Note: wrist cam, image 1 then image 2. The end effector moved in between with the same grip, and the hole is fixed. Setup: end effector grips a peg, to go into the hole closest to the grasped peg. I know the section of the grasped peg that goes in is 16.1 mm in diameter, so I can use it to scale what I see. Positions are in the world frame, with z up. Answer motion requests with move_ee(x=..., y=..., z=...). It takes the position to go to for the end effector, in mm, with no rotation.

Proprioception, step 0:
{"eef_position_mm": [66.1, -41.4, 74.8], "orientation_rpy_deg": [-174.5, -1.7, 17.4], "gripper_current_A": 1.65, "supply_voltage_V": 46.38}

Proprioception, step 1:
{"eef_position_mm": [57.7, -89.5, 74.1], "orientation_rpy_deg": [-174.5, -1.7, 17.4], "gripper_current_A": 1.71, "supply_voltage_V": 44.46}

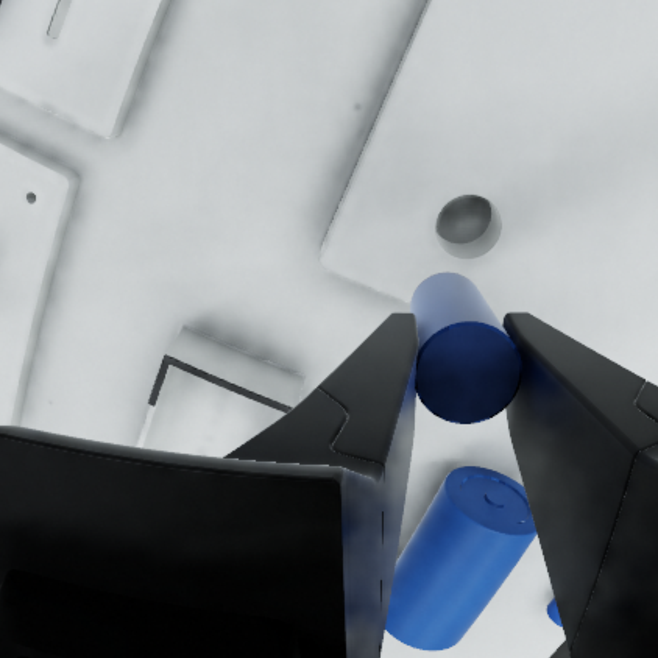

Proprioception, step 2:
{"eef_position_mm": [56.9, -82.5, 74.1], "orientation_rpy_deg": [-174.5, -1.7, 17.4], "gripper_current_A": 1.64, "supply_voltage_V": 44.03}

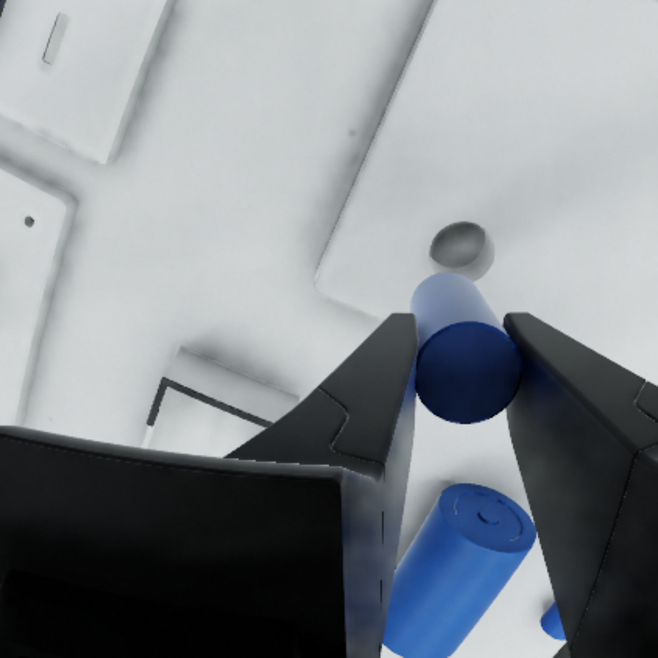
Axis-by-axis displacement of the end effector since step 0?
[-9.2, -41.1, -0.7]
